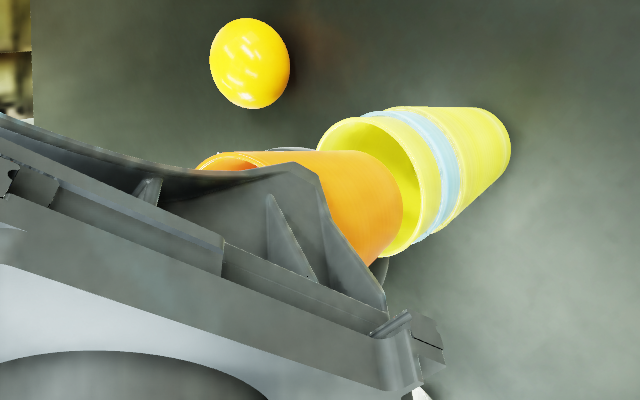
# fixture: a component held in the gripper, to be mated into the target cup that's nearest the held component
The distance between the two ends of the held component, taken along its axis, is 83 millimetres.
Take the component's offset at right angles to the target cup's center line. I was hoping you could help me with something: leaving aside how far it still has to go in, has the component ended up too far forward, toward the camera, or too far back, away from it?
forward

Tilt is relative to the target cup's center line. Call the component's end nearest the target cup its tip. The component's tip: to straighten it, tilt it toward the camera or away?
Toward, by 8°.

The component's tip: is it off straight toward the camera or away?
Away, by 8°.

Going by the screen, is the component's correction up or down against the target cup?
The correction is up on the screen.
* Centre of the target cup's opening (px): (363, 189)
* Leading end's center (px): (357, 202)
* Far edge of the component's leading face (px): (320, 216)
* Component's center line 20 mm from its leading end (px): (335, 211)
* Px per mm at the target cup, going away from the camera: 1.3
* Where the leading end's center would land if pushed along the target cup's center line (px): (372, 196)
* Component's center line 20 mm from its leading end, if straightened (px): (331, 213)
